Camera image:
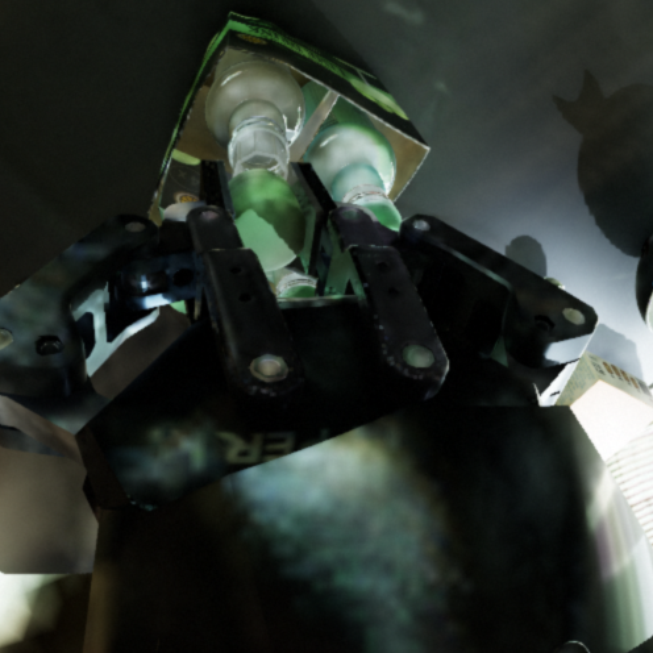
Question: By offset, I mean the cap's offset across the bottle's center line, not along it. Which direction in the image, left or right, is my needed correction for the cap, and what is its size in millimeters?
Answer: Right, 1.9 mm

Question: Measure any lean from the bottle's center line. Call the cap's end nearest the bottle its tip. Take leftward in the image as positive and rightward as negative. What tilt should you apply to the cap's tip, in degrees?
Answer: -7°

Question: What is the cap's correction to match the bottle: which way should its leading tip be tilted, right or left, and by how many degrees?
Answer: Right, 7 degrees

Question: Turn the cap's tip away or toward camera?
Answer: toward

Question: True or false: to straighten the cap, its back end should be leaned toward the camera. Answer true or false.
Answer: false

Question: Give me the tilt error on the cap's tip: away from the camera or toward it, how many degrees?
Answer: Away from the camera, 3°
